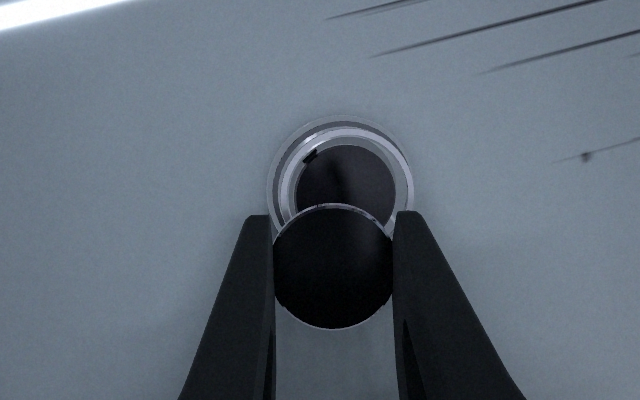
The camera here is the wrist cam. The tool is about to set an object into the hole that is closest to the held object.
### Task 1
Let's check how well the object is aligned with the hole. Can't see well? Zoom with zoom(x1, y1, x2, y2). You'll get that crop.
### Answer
zoom(120, 50, 470, 400)
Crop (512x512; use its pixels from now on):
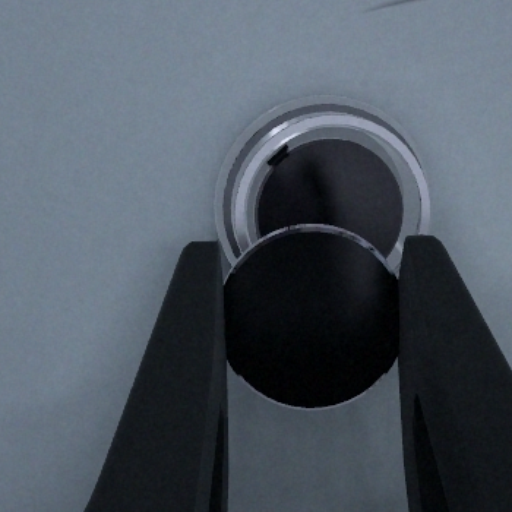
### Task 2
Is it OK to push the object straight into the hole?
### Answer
No. Swing the object's back end 6 degrees to the right, pivoting on its leading end. Move the object 6.3 mm to the right and 7.1 mm toward the top of the picture. Then guide it straight in.
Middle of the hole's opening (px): x=333, y=214
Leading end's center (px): x=310, y=313
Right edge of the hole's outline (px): x=419, y=212
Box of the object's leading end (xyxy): [218, 222, 402, 400]
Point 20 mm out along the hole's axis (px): x=365, y=243
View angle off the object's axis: 15 degrees
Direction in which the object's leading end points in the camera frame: [-0.02, -0.18, 0.98]
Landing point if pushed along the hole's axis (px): x=284, y=269
